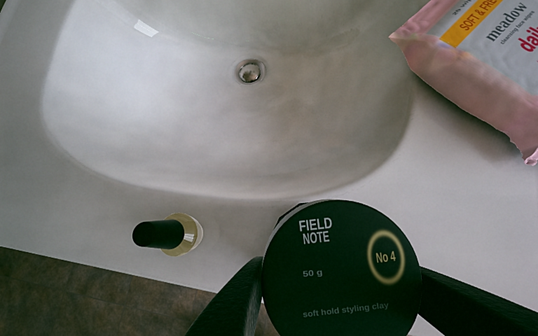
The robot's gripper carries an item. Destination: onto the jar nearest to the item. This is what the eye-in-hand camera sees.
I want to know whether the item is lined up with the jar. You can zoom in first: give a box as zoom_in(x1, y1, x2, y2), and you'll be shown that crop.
zoom_in(220, 116, 440, 336)
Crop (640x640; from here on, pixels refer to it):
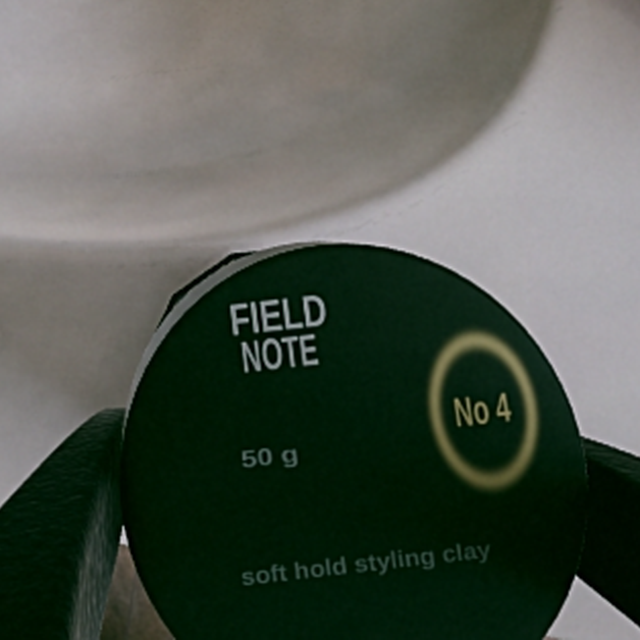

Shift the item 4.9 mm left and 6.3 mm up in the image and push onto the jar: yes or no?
No. Tilt the item's back end 7.0 degrees left and 7.9 degrees up in the image, pivoting on its leading end. Then make that move, and slide it straight on.
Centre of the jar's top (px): (283, 392)
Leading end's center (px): (323, 443)
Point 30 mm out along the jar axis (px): (294, 406)
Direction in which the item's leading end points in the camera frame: [0.00, 0.11, 0.99]
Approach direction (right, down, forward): [0.13, 0.24, 0.96]

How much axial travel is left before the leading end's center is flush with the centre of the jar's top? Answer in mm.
Can't tell exactly when looking along the axis: roughly 17 to 35 mm. A look from the side would help.
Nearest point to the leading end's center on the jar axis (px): (294, 406)
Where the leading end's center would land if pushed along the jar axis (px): (307, 421)
